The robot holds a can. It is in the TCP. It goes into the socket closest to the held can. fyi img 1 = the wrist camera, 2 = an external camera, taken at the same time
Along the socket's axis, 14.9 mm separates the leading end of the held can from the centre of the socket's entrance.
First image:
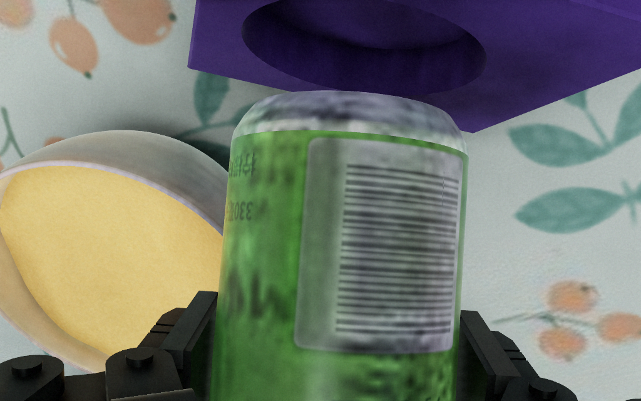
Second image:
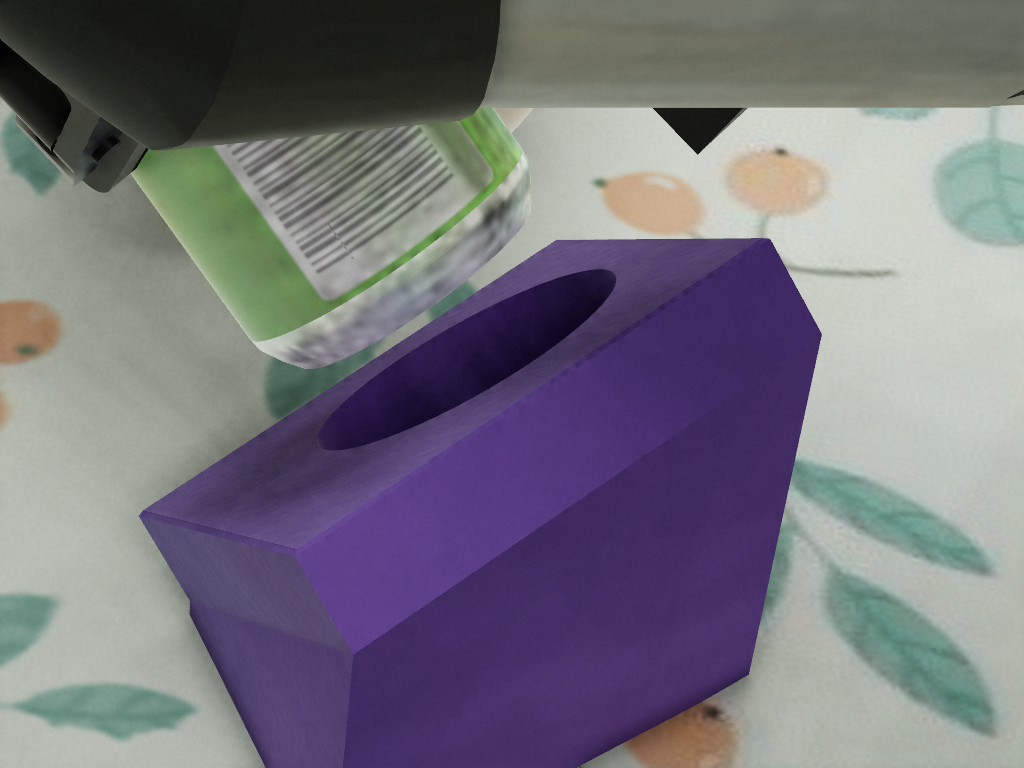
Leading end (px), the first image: [351, 116]
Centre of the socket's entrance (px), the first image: [361, 54]
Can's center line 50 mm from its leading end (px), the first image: [336, 321]
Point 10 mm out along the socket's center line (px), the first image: [356, 94]
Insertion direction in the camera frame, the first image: [0.15, -0.98, 0.13]
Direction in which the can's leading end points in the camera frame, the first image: [0.07, -0.99, 0.08]
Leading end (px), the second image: [416, 286]
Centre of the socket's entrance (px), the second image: [465, 358]
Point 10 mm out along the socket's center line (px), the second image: [437, 309]
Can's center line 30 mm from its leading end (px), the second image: [316, 145]
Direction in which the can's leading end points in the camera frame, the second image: [0.56, 0.80, 0.22]
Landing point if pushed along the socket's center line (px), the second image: [457, 359]
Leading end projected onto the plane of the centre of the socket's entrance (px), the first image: [360, 58]
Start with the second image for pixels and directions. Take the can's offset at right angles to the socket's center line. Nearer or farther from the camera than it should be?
farther
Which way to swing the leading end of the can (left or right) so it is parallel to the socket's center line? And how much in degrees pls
Left, 5.3 degrees
